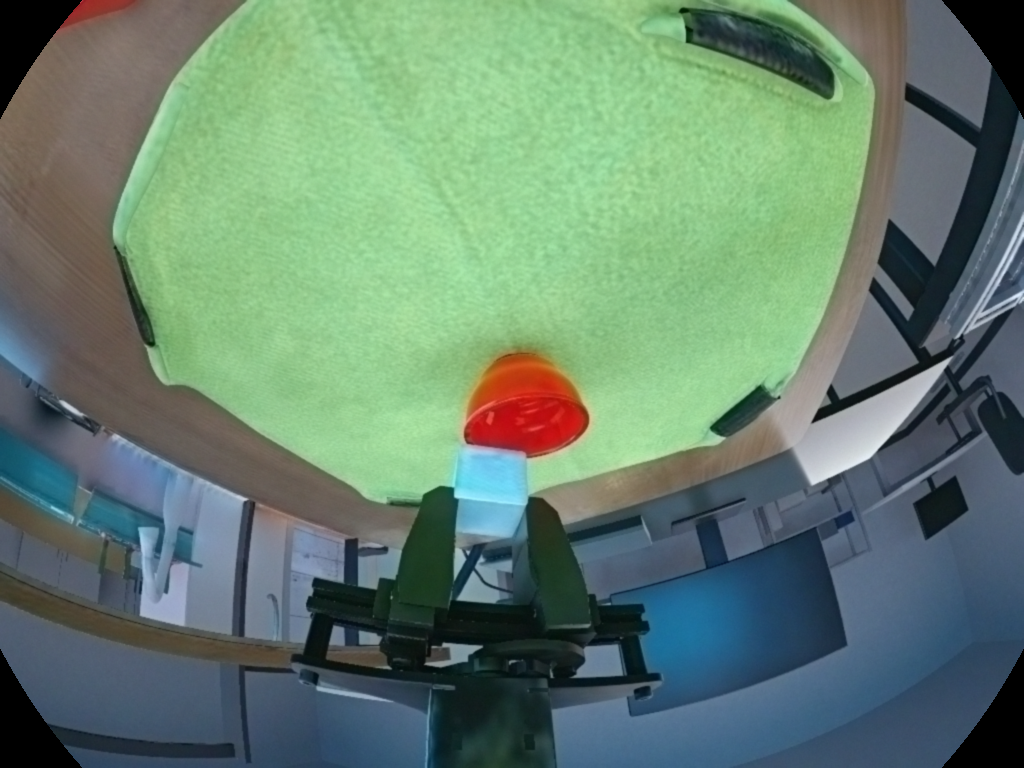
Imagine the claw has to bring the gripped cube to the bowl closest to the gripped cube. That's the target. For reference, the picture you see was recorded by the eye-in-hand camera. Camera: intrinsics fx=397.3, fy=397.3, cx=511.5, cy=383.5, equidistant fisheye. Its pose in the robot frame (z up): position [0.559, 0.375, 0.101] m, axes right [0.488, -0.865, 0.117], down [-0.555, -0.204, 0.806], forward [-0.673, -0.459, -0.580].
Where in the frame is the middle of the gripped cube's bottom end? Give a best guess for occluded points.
(487, 466)
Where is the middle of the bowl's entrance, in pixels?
(527, 432)
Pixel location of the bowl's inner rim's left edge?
(470, 439)
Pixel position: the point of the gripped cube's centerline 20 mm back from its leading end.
(486, 511)
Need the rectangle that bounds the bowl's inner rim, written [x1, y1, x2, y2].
[470, 400, 583, 456]
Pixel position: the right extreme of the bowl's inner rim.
(583, 424)
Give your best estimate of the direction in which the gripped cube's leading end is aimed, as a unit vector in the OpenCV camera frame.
[-0.01, -0.64, 0.77]
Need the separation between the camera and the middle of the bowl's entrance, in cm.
14.8 cm
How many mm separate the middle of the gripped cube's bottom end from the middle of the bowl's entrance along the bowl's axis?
8.6 mm
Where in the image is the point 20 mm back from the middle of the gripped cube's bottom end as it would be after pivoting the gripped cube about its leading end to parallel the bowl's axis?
(493, 516)
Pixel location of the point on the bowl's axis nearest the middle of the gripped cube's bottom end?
(530, 452)
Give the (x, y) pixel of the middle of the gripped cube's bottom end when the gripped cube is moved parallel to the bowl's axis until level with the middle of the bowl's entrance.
(485, 446)
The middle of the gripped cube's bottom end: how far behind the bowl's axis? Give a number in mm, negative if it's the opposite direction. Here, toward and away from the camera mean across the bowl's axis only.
7.1
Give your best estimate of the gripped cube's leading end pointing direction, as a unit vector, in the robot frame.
[-0.17, -0.21, -0.96]
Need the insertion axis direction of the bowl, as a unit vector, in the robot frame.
[0.00, 0.00, -1.00]
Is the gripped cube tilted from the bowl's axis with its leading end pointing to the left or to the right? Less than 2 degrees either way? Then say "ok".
Right
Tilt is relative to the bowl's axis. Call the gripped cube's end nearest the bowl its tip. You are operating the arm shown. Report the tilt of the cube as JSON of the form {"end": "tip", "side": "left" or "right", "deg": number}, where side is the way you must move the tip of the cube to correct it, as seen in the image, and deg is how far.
{"end": "tip", "side": "left", "deg": 5}
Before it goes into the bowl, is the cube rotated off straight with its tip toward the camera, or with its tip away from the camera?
It's rotated with its tip away from the camera.
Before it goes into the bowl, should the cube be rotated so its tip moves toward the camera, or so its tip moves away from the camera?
It should be rotated so its tip moves toward the camera.
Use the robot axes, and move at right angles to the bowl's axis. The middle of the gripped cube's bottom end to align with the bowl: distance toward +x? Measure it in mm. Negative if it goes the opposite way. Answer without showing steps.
14.7
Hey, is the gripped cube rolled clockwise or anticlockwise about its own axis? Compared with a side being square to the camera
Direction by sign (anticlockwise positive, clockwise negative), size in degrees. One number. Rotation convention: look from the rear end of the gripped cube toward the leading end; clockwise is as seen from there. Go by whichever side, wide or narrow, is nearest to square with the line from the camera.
-8
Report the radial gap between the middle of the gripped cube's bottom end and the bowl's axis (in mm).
17.8 mm
